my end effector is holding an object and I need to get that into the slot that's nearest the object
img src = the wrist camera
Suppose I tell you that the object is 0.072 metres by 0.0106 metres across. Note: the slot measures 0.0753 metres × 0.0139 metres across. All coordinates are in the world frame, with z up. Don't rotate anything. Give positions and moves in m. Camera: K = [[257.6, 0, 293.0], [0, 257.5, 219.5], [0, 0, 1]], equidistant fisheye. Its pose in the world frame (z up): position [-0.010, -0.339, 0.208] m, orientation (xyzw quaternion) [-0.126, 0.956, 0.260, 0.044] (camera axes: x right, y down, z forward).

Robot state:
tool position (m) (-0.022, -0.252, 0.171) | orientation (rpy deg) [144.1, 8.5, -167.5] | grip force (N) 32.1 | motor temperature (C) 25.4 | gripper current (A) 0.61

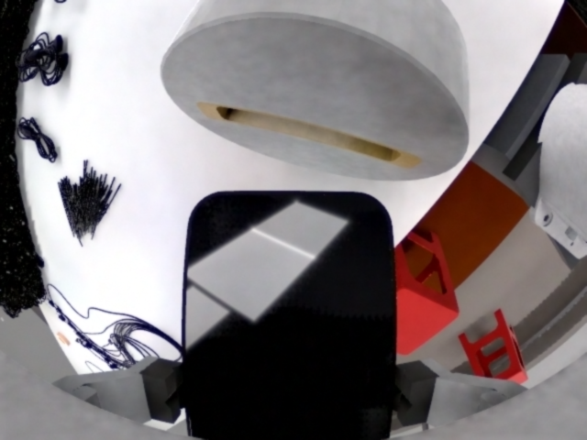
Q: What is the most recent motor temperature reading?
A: 25.4 C
